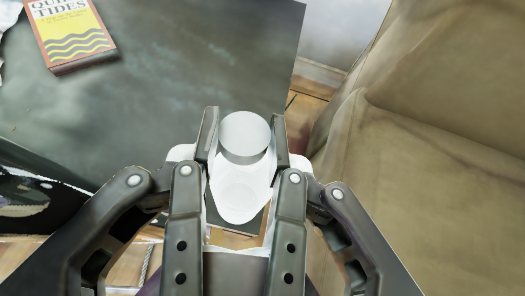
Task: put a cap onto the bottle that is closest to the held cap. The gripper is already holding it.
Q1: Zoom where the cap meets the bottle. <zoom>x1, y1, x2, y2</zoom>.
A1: <zoom>190, 100, 290, 200</zoom>
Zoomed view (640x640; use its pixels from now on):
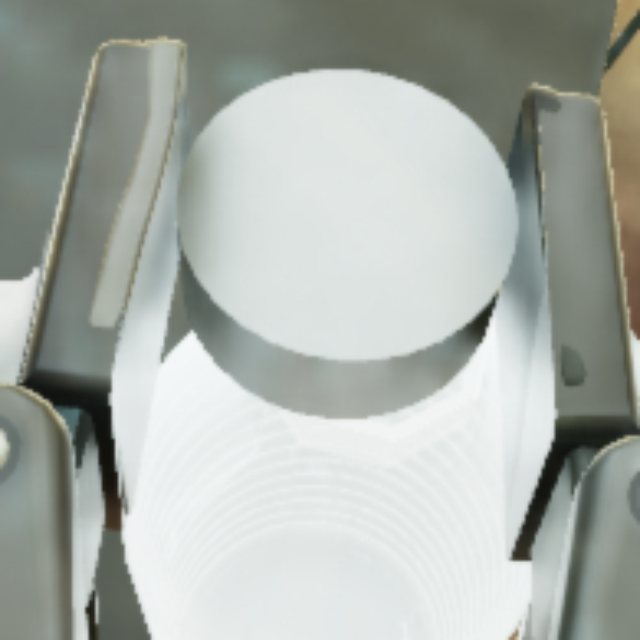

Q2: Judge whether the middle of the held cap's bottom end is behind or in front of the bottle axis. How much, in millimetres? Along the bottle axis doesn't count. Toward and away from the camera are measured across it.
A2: 0 mm

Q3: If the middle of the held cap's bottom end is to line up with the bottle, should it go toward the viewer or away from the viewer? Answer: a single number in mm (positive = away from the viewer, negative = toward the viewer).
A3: 0

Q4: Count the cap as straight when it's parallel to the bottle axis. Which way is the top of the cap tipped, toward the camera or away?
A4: away

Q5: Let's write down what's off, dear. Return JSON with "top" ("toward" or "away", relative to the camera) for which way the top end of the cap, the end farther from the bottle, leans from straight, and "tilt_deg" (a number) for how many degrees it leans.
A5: {"top": "away", "tilt_deg": 4}
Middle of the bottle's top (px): (378, 324)
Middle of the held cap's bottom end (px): (340, 275)
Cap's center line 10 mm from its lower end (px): (348, 218)
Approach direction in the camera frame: [-0.14, 0.41, 0.90]
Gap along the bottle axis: 9 mm
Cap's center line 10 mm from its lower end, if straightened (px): (347, 225)
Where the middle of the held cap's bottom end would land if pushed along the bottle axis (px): (335, 315)
